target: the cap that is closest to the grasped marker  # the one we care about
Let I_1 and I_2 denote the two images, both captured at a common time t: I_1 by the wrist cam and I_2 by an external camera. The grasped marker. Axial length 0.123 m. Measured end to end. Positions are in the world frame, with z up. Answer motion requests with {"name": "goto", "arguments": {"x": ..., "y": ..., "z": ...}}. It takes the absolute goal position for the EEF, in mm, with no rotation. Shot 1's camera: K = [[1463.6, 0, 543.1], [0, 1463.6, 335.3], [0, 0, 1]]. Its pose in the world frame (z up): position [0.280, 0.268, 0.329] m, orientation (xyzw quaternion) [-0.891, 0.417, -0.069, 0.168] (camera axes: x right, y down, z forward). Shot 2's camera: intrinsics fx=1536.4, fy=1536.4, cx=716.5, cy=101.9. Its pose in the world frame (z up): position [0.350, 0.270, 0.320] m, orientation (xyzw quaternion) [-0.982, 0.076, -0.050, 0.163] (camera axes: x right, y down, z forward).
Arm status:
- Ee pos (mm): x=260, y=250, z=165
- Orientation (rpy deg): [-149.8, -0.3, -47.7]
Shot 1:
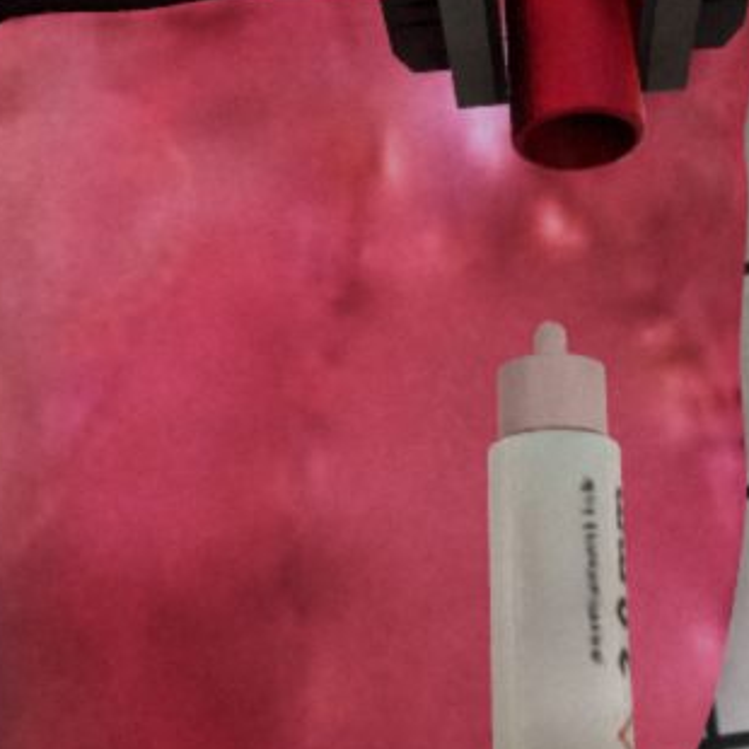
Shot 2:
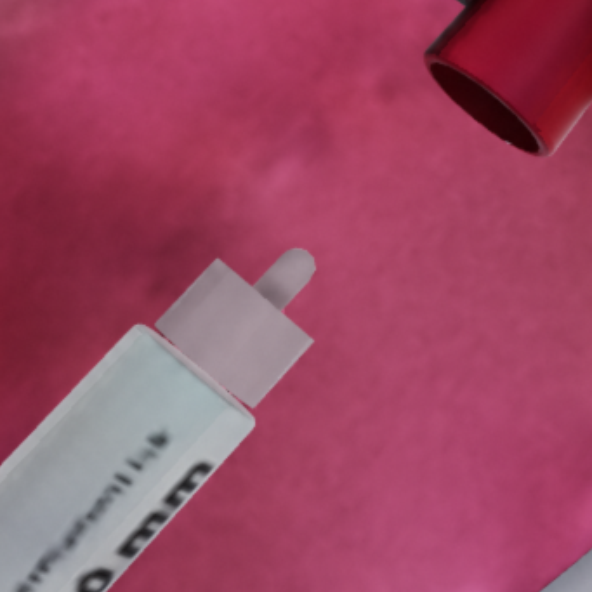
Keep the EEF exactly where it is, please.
{"name": "goto", "arguments": {"x": 260, "y": 250, "z": 165}}

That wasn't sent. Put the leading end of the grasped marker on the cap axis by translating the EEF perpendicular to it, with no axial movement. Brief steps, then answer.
Now at x=260, y=250, z=165
Move by x=4, y=-4, z=4
x: 260 + 4 = 264
y: 250 - 4 = 246
z: 165 + 4 = 169
=> {"name": "goto", "arguments": {"x": 264, "y": 246, "z": 169}}
